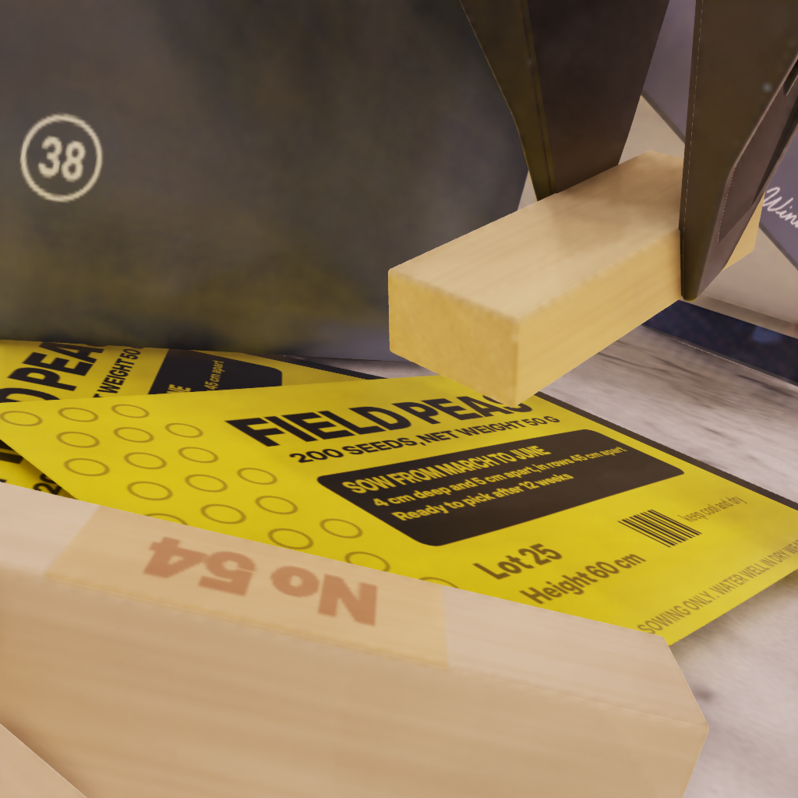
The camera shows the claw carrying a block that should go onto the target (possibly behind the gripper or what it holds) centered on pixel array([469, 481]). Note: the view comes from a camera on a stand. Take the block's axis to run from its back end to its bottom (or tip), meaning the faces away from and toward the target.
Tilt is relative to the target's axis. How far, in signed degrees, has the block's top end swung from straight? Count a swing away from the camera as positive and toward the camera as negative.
-19.8°
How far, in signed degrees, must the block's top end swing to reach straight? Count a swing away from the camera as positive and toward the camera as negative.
+19.8°
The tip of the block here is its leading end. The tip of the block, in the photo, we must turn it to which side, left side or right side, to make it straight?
left
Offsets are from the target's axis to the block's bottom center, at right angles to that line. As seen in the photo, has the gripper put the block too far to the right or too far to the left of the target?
It has put it too far to the right.
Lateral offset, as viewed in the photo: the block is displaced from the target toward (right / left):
Right
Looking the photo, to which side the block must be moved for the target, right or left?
Left
